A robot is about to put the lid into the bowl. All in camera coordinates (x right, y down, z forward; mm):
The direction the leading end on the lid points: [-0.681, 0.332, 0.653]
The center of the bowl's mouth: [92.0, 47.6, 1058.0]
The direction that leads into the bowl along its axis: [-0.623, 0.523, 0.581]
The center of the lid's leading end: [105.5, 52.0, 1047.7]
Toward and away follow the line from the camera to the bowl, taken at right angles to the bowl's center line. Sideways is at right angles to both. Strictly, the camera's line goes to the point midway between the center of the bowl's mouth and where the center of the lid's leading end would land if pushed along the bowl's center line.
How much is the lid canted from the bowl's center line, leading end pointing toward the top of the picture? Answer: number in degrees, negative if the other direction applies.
+11

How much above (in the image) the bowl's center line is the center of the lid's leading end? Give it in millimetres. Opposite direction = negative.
-12.5

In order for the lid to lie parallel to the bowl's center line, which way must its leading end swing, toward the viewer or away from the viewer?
toward
